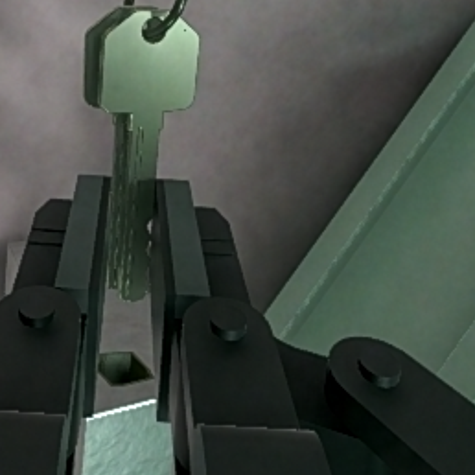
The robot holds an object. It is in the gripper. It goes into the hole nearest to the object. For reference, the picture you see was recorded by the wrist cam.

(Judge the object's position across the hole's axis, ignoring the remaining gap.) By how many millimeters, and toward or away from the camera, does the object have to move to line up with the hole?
5 mm away from the camera.
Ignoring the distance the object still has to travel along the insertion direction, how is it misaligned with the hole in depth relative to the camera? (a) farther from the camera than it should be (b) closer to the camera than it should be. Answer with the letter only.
b
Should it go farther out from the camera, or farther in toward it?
Farther out from the camera, 5 mm.
